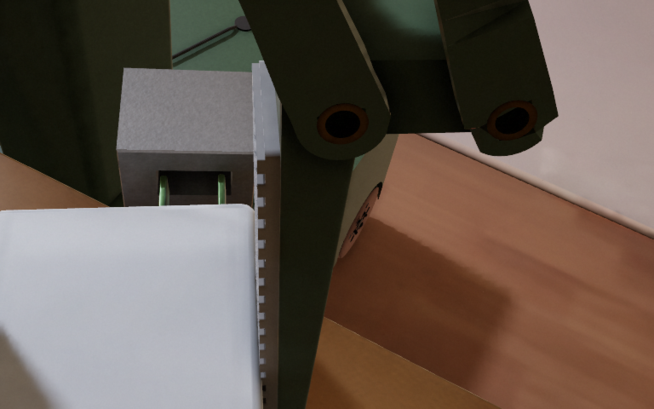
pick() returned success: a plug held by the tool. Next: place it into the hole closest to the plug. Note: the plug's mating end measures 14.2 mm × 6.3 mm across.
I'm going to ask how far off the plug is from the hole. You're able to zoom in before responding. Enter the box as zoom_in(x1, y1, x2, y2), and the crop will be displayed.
zoom_in(70, 80, 390, 400)
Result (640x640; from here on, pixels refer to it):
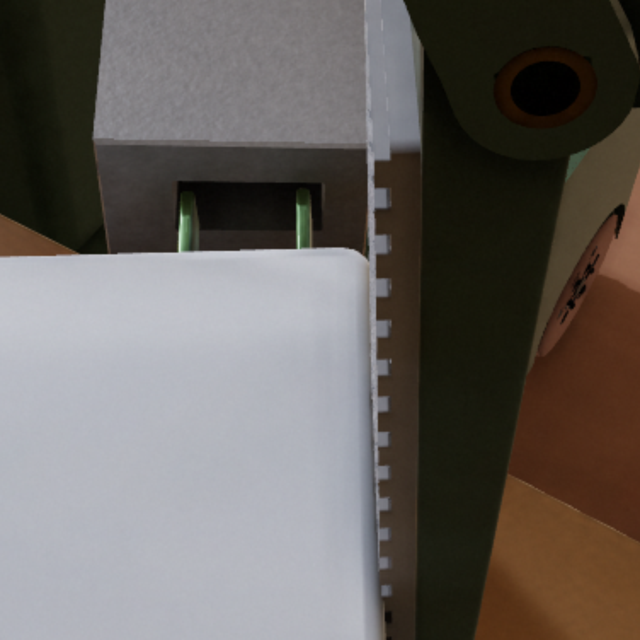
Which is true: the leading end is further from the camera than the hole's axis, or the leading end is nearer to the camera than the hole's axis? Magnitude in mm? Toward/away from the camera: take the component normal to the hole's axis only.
2.6 mm nearer
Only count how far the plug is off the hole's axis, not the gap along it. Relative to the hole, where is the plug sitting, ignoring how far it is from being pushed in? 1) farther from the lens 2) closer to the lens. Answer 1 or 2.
2
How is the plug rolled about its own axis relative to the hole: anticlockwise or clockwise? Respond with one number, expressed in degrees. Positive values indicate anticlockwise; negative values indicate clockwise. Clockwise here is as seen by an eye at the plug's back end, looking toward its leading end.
4
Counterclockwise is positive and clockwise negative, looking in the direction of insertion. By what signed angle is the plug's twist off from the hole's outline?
+4°
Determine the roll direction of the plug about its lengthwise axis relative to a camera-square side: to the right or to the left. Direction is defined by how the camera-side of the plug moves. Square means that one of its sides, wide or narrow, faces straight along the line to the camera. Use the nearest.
left
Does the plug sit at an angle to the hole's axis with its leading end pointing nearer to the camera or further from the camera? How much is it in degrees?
1 degree nearer
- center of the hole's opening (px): (249, 206)
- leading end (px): (247, 205)
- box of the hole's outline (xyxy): [171, 180, 325, 231]
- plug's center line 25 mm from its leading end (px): (242, 400)
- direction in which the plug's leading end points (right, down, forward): [-0.08, -0.82, 0.57]
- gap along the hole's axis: 1.9 mm
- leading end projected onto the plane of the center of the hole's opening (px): (247, 192)
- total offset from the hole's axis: 2.6 mm
